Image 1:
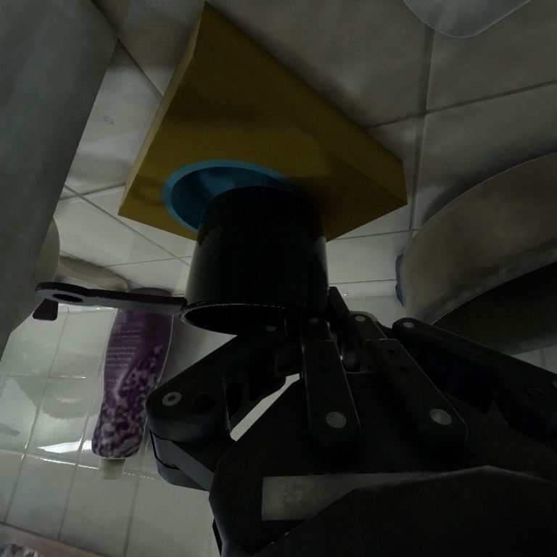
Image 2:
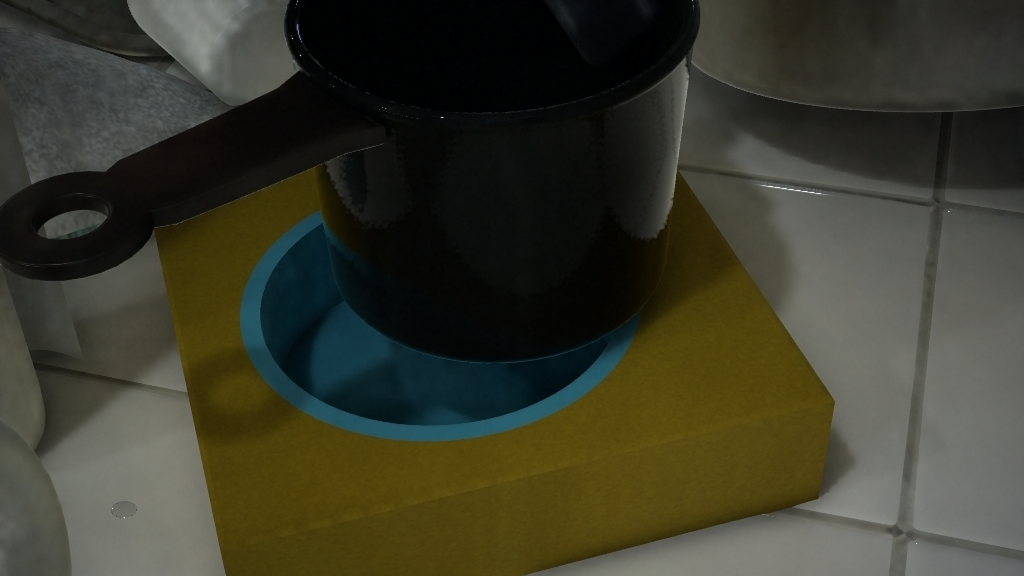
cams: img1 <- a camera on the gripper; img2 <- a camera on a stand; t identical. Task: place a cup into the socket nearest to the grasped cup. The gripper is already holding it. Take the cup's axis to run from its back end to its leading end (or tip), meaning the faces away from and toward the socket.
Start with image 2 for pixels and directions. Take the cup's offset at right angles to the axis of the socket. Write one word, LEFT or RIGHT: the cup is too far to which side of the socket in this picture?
RIGHT
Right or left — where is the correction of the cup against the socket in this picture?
Left
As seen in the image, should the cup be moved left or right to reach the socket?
Left
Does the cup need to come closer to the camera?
Yes.
